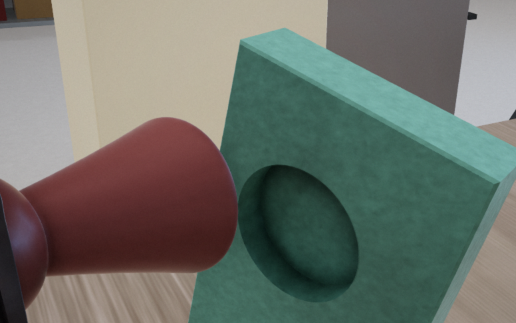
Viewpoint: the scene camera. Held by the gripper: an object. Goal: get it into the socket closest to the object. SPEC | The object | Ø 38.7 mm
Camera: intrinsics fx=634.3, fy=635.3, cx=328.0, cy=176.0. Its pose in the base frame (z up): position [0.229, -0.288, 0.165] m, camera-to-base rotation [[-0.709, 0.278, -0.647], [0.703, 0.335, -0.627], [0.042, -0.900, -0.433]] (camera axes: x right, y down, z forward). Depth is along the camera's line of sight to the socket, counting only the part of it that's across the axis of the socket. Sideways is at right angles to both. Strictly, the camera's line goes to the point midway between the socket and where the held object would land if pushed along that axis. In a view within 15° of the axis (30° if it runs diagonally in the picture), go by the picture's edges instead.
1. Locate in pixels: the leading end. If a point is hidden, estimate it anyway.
[182, 194]
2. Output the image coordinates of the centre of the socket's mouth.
[294, 235]
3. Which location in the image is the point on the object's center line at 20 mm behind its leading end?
[116, 214]
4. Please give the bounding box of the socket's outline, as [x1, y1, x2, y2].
[237, 164, 358, 302]
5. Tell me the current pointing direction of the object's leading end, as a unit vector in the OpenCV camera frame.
[0.55, -0.21, 0.81]
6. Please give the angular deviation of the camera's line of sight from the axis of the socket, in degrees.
46
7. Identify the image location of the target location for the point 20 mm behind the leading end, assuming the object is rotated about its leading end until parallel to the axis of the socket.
[117, 226]
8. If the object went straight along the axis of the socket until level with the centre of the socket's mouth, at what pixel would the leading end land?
[240, 165]
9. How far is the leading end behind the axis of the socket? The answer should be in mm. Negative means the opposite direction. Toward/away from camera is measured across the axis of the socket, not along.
+4
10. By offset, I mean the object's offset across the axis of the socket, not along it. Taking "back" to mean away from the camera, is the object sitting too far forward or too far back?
too far back
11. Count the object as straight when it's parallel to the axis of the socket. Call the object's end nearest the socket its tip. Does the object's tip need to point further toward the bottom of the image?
No
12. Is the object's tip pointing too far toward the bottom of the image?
Yes
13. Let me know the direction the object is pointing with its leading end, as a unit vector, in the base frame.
[-0.97, -0.18, -0.14]
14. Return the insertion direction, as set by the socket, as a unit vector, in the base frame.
[-0.98, -0.20, 0.00]
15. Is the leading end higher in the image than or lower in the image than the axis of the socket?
Higher
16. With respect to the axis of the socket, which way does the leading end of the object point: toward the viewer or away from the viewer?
Away
